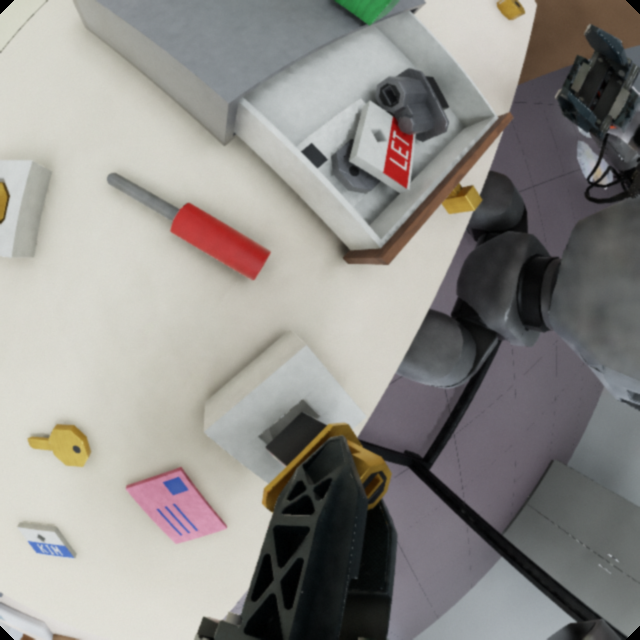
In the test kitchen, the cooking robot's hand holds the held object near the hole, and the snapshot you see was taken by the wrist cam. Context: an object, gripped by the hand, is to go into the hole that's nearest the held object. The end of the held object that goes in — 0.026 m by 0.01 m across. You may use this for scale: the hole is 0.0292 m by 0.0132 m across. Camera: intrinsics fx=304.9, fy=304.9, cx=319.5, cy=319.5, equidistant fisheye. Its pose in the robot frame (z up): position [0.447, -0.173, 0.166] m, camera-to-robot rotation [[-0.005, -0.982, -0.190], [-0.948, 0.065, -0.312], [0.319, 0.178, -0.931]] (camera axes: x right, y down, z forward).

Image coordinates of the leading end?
(288, 434)
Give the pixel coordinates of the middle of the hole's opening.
(290, 426)
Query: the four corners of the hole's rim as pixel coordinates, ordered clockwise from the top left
(258, 436), (304, 398), (320, 415), (276, 452)
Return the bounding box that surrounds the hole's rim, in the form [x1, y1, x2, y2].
[258, 398, 320, 452]
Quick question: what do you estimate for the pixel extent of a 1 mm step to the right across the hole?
2.0
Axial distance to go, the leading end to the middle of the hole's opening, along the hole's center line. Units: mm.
5.1 mm
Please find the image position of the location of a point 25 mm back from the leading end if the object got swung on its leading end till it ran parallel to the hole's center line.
(301, 464)
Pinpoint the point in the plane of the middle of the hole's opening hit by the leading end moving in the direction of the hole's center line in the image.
(285, 429)
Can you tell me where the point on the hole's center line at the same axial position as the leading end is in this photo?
(292, 431)
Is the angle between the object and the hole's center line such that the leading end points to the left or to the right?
Left
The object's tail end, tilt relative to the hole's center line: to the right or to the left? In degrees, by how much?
19 degrees right
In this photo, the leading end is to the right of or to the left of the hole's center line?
Left
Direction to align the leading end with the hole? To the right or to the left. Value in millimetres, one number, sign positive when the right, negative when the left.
2.6
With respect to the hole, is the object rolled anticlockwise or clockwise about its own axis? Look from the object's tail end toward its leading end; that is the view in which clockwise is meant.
Clockwise
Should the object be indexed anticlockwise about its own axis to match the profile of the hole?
Yes
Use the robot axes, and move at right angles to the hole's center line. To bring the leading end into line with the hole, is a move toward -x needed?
No
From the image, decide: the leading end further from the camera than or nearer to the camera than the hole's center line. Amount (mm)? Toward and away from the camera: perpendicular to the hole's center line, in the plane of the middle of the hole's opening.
0.6 mm further
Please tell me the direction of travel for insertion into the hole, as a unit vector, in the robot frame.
[0.00, 0.00, -1.00]
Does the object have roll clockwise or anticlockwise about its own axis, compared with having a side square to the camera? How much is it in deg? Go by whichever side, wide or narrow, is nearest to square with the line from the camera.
12 degrees clockwise
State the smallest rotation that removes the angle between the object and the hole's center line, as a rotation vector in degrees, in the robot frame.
[-18, -5, 0]
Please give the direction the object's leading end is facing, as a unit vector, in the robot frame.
[-0.08, 0.31, -0.95]
